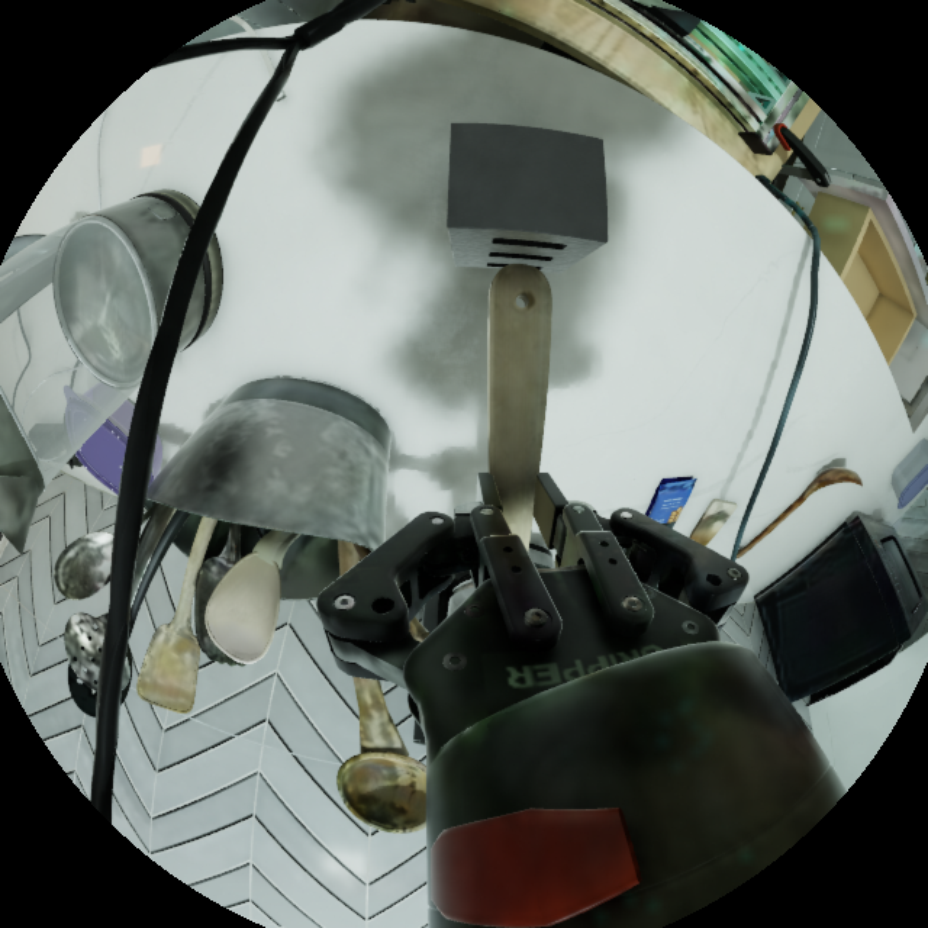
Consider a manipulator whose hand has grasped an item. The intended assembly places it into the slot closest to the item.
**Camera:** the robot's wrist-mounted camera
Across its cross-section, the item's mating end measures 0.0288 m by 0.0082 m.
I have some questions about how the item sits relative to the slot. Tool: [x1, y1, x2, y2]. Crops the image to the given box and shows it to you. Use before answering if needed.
[350, 210, 660, 520]
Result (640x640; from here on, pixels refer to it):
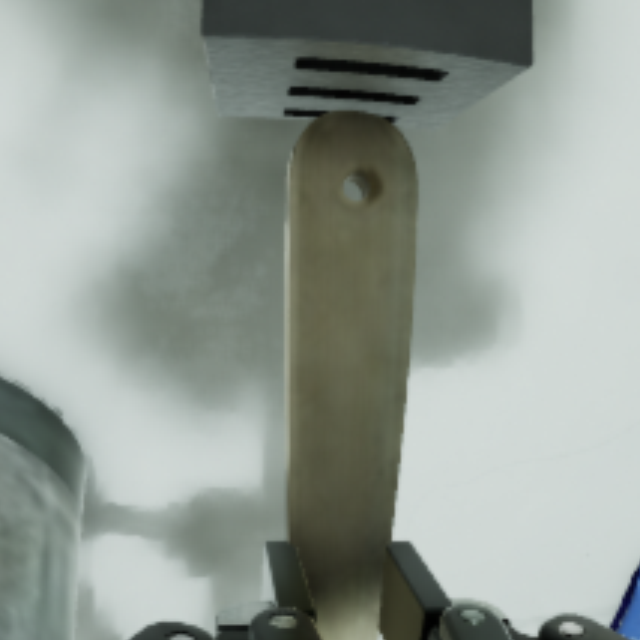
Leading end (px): (353, 113)
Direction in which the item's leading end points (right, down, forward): [0.02, -0.96, -0.28]
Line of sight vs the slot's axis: 76 degrees
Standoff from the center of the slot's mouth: 4.6 mm
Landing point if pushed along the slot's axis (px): (353, 94)
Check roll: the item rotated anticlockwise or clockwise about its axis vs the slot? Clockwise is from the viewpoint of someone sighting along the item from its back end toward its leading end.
Clockwise
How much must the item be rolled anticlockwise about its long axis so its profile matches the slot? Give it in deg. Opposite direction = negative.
4
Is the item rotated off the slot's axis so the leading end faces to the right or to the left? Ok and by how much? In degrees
Left, 1 degree
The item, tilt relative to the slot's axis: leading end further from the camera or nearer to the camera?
Further
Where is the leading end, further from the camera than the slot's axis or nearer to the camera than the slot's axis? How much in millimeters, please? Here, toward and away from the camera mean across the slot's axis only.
Can't tell exactly from this view: probably between 7.0 mm nearer and 5.0 mm further. I'd look again from closer, or from another side.
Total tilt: 4 degrees
